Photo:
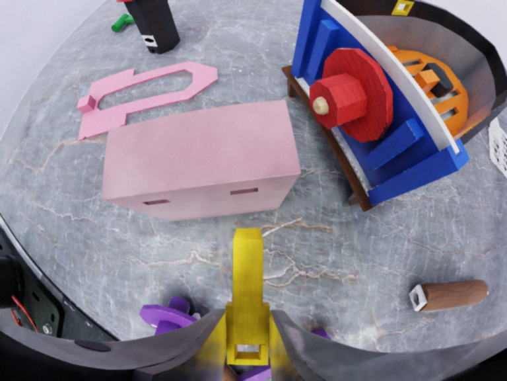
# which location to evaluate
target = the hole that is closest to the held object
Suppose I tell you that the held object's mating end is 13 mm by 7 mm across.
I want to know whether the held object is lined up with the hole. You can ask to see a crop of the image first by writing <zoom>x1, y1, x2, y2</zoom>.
<zoom>130, 110, 330, 310</zoom>
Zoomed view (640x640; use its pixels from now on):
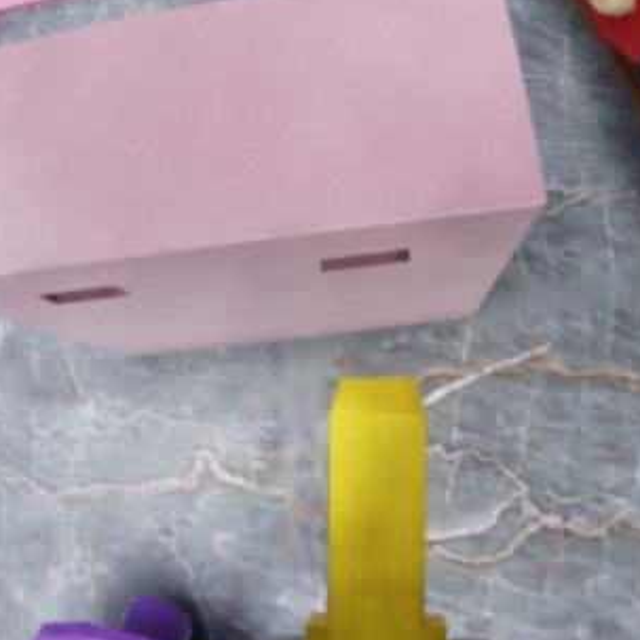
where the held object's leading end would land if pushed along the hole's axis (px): [363, 254]
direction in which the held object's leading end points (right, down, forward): [0.01, -0.98, 0.22]
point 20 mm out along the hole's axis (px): [381, 396]

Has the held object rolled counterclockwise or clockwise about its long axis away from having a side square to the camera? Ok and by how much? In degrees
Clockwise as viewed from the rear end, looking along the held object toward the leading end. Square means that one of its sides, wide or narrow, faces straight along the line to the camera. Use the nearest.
2 degrees counterclockwise
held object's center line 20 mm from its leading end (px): [377, 522]
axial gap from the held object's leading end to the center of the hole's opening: 18 mm

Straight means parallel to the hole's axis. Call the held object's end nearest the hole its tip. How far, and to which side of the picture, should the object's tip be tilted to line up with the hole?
7° to the left
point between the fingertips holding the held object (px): [375, 638]

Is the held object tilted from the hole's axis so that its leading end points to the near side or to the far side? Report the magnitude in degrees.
1 degree to the near side
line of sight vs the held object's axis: 87 degrees
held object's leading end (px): [378, 378]
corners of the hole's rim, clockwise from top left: [315, 260], [410, 248], [410, 261], [321, 272]

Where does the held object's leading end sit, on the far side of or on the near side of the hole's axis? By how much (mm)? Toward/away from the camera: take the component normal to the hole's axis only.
4 mm to the near side
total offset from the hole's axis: 4 mm
